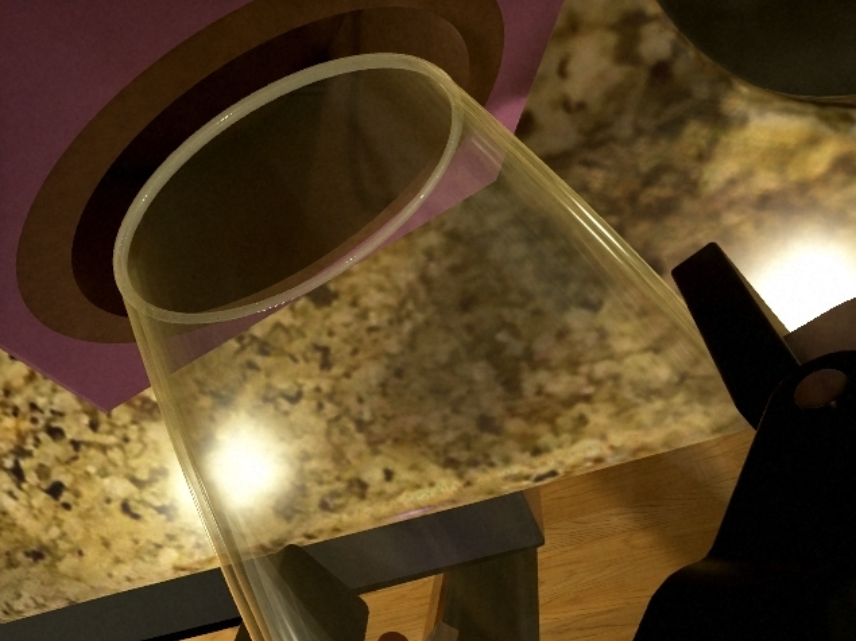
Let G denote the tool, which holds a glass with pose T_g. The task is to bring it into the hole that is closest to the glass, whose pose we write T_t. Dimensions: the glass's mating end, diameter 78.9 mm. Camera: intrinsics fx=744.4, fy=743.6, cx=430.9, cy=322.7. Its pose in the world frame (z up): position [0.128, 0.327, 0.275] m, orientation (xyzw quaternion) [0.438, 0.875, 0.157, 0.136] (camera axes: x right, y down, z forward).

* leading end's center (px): (300, 202)
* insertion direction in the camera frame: [-0.57, -0.80, 0.20]
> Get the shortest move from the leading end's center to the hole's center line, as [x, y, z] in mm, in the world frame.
[0.0, 0.2, -0.5]
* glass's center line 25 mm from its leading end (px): (373, 312)
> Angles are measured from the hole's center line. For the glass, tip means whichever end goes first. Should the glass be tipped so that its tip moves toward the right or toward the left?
Its tip should move toward the left.
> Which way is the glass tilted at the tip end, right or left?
Right
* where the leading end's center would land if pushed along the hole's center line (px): (289, 186)
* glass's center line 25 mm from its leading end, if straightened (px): (378, 312)
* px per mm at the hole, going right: 5.5
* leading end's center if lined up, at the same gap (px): (302, 202)
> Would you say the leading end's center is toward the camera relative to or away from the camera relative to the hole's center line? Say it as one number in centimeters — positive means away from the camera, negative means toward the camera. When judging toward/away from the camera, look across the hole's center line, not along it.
-0.05
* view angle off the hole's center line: 64.2 deg
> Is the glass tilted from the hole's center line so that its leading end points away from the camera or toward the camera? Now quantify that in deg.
3.7 deg away
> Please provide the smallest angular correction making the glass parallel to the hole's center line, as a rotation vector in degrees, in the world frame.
[-4, 1, 0]
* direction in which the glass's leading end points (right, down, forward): [-0.54, -0.80, 0.26]
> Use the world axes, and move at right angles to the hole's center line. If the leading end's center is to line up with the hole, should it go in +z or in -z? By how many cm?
0.05 cm -z
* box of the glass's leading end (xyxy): [111, 50, 459, 317]
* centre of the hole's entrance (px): (291, 186)
